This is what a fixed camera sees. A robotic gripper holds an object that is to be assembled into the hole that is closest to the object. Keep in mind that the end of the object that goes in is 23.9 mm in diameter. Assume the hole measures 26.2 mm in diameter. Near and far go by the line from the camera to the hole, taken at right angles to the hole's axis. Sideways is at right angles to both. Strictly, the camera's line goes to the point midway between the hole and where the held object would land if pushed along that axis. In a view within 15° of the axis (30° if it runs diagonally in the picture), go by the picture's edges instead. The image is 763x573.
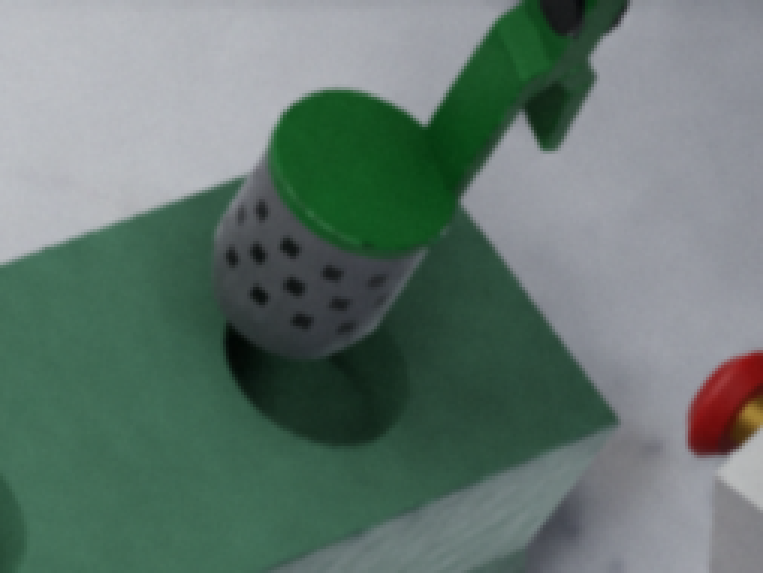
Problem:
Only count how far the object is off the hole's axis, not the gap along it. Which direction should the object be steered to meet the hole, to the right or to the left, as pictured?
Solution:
It should be steered to the right.

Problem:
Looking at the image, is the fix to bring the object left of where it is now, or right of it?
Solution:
The fix is to bring it right.
